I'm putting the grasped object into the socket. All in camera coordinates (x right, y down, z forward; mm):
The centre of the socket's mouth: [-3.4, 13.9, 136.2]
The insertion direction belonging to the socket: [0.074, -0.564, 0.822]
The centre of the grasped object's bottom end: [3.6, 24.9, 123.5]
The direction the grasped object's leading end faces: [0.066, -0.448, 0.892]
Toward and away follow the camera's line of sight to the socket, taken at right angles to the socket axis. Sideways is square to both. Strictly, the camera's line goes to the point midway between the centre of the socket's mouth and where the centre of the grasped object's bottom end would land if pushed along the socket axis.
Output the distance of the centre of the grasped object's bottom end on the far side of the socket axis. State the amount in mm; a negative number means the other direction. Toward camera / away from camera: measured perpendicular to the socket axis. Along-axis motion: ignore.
1.2
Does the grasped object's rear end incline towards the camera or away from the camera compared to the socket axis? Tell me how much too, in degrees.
8° towards
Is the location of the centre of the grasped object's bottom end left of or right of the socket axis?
Right
